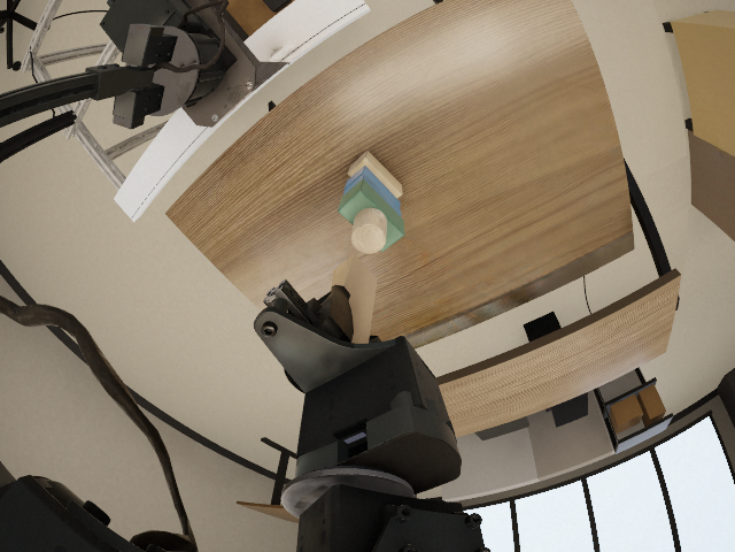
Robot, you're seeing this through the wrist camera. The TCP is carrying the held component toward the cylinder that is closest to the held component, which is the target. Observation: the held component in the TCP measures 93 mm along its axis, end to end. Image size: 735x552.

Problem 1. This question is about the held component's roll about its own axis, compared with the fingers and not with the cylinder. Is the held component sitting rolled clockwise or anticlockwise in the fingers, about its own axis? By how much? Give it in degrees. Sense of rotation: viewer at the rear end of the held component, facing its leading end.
Anticlockwise, 5.7°

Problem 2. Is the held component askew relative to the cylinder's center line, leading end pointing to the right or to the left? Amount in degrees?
Left, 1.0°

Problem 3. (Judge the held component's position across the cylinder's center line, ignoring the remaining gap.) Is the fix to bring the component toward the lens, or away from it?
Toward the lens, 8.1 mm.

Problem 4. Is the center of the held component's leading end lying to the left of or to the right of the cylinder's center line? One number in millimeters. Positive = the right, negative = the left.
-6.1

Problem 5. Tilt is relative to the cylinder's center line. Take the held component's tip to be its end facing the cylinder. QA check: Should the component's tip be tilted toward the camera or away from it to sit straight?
The tip should be tilted 12.9° toward the camera.

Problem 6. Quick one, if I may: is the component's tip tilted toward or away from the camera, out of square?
Away

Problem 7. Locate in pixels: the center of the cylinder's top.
(368, 240)

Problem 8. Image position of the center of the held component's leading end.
(356, 273)

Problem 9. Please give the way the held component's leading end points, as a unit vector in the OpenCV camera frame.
[0.02, -0.43, 0.90]

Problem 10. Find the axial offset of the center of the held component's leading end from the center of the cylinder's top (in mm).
36.8 mm

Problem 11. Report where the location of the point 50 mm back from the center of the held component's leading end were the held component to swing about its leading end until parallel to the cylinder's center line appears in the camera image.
(349, 321)

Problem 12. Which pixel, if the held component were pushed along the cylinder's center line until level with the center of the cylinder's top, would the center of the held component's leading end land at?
(360, 247)

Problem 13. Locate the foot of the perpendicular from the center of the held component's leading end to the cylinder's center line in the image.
(365, 266)
